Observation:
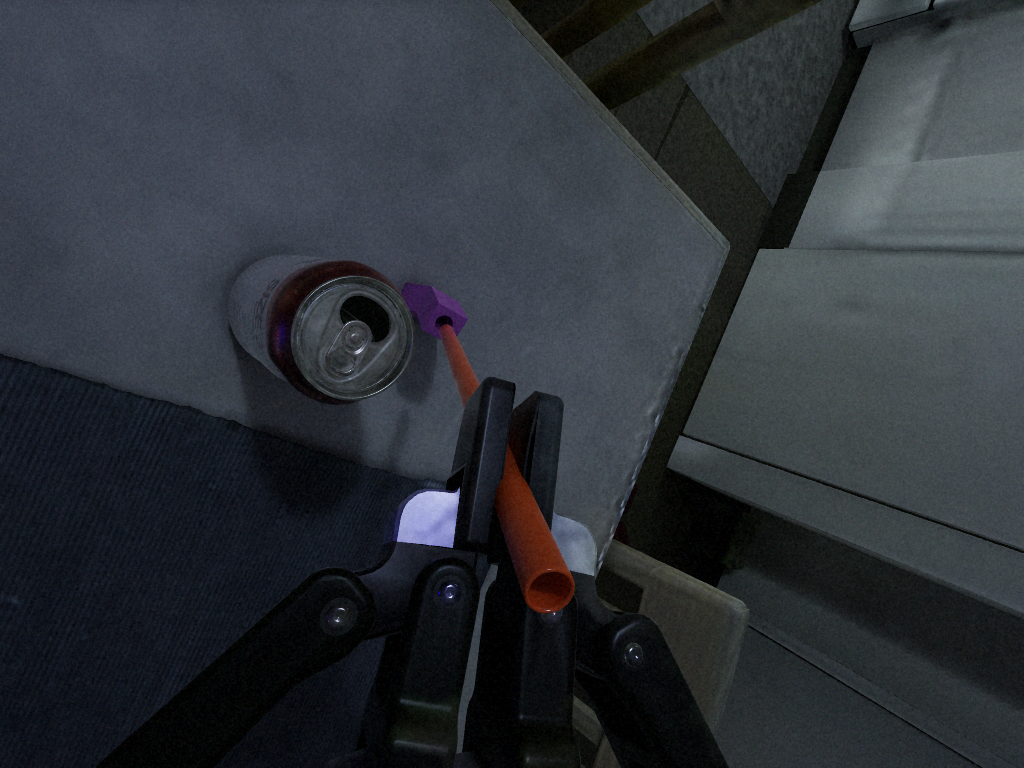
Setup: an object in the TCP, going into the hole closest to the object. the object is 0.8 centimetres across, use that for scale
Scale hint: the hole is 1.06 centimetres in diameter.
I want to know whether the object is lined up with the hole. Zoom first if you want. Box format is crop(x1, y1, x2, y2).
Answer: crop(390, 280, 490, 380)
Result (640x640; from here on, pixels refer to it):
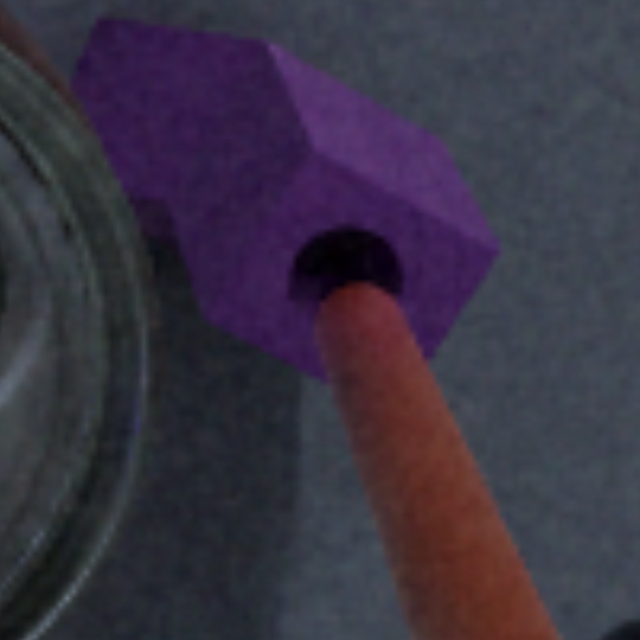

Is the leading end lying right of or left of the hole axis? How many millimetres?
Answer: Left, 0.5 mm

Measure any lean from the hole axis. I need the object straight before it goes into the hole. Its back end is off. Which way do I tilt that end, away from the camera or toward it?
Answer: Away from the camera.

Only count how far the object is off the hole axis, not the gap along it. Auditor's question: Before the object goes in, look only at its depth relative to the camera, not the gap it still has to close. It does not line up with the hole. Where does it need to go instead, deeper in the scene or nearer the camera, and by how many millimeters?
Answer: Deeper in the scene, 3.1 mm

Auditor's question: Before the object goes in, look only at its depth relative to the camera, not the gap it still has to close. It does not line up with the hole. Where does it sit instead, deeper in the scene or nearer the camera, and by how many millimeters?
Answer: Nearer the camera, 3.1 mm
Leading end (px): (359, 328)
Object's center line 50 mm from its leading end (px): (405, 443)
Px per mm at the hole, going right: 10.8
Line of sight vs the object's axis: 11°
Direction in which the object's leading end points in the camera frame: [-0.19, -0.27, 0.95]
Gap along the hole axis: 18.1 mm
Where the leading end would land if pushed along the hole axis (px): (329, 254)
